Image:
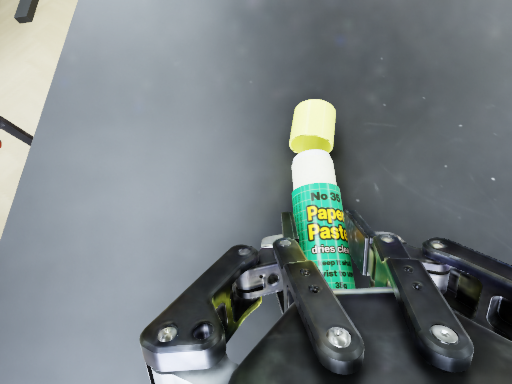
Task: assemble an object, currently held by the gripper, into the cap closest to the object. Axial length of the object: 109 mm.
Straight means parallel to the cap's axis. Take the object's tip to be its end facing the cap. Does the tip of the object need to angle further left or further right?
Further right
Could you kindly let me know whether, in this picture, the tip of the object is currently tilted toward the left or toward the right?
The tip is tilted toward the left.
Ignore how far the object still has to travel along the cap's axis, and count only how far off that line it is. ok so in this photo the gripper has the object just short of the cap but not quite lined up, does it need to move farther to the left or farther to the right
farther to the left
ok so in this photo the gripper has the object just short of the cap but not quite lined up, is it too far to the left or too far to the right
too far to the right
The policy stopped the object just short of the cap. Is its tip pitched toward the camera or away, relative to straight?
Its tip is pitched away from the camera.
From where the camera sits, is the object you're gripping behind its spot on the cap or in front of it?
In front
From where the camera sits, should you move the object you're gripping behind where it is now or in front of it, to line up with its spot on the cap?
Behind
